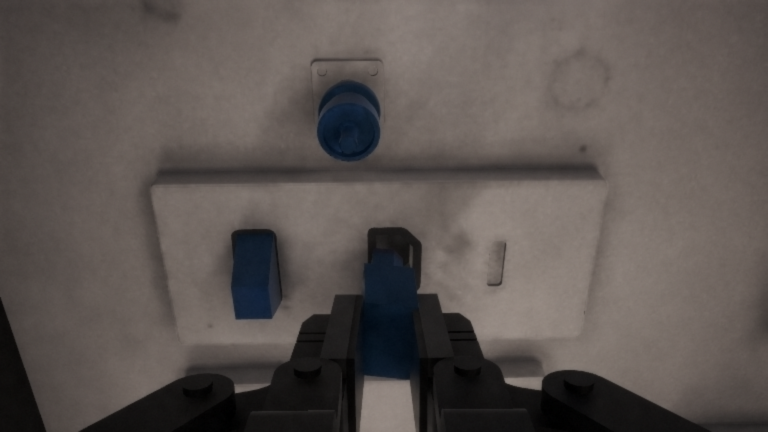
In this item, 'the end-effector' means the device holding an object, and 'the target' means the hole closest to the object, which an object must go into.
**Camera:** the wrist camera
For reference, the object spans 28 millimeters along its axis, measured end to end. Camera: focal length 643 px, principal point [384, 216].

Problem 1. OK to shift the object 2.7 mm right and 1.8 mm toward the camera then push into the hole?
Yes. It's already straight, so go ahead.

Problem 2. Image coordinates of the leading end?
[385, 277]

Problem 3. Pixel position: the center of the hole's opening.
[394, 265]

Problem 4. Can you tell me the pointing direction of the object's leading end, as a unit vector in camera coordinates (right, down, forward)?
[-0.01, -0.46, 0.89]

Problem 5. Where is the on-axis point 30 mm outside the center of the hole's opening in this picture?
[400, 335]

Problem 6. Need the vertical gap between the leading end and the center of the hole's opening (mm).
2.6 mm

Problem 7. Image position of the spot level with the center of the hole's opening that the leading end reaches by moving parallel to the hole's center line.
[385, 271]

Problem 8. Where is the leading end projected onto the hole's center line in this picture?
[395, 270]
